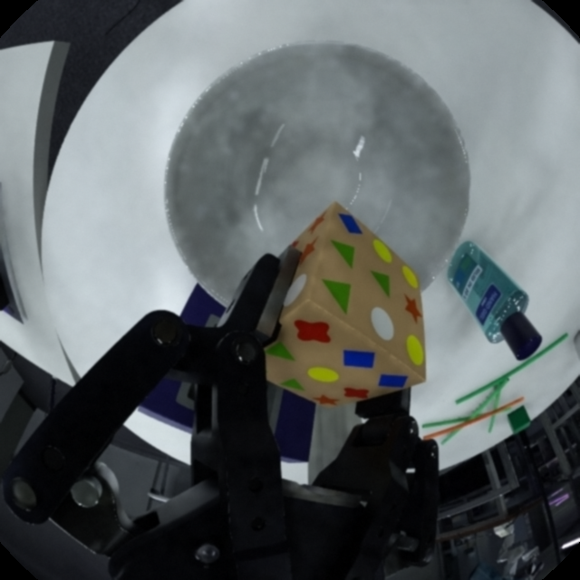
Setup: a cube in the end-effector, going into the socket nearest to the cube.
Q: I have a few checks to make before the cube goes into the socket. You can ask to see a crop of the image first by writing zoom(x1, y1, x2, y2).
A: zoom(110, 200, 390, 480)
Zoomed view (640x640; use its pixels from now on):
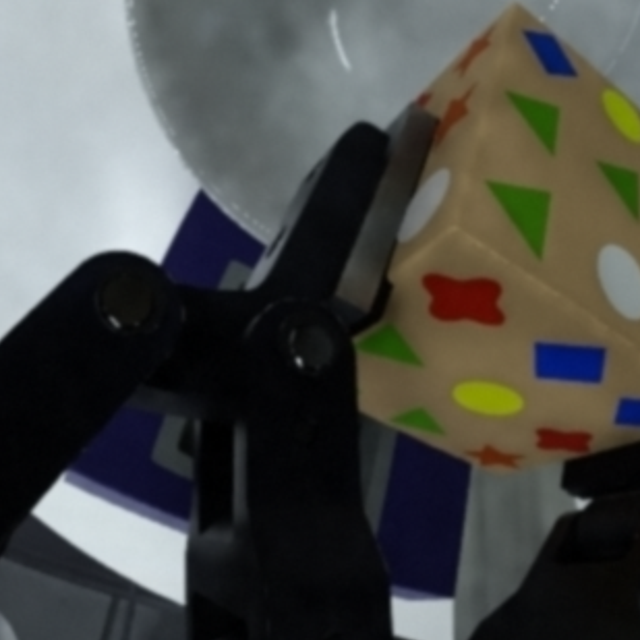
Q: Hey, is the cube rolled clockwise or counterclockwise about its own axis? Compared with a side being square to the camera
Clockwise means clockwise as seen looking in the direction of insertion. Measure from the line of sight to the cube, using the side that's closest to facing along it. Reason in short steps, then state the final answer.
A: Across its leading end, its midline runs from (316, 250) to (519, 367)
Square to the camera, that would run from (359, 208) to (492, 419)
So it's rolled about 35° counterclockwise
=> counterclockwise
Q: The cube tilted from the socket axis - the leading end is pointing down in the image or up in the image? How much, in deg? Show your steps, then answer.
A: Leading end at (425, 314)
50 mm back along its center line: (602, 199)
If it were straight, that would be at (600, 185)
The difference has a component of 14.4 px down in the image
At about 5.07 px/mm, that's 14.4 / 5.07 = 2.8 mm
Its tail end leans asin(2.8 / 50) = 3° that way, so its leading end points up in the image
=> 3° up
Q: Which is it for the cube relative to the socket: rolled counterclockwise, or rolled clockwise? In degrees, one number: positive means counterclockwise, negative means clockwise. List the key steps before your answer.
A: Across its leading end, its midline runs from (316, 250) to (519, 367)
Matched to the socket, that would run from (313, 257) to (520, 360)
So it's rolled about 4° clockwise
=> -4
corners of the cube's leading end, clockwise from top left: (357, 160), (533, 275), (499, 477), (266, 365)
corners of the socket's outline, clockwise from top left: (240, 279), (396, 355), (362, 521), (174, 451)
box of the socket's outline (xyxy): [174, 279, 396, 521]
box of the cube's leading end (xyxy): [266, 160, 533, 477]
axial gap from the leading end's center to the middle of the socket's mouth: 66.2 mm
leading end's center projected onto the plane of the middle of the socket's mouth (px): (299, 400)
